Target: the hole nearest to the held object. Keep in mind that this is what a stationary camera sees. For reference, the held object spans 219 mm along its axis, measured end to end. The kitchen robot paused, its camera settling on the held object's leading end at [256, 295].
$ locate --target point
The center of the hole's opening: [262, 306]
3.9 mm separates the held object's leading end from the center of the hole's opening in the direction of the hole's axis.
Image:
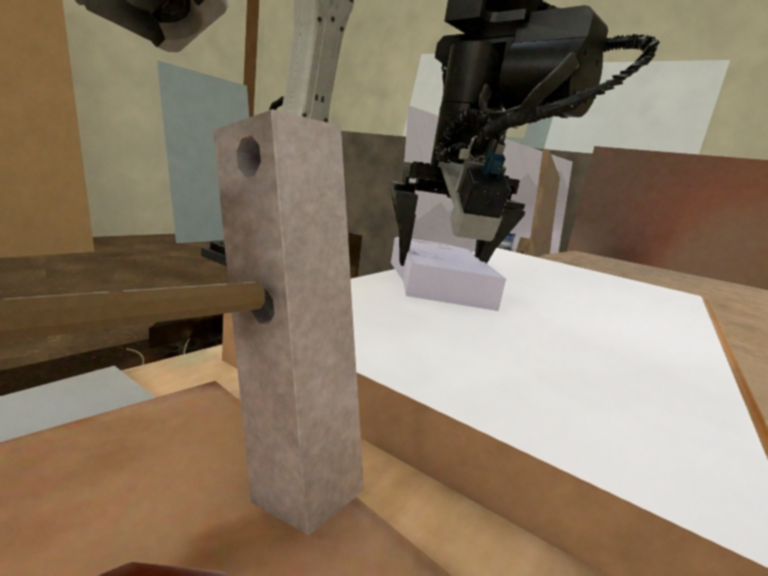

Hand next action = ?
Swing the held object's tail end 4° toward the bottom of the picture, pivoting on its leading end. Move the held object 3.7 mm toward the bottom of the picture and 3.8 mm to the far side. Then guide it straight in.
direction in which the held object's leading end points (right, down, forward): [0.62, -0.07, 0.78]
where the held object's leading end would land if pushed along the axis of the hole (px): [266, 293]
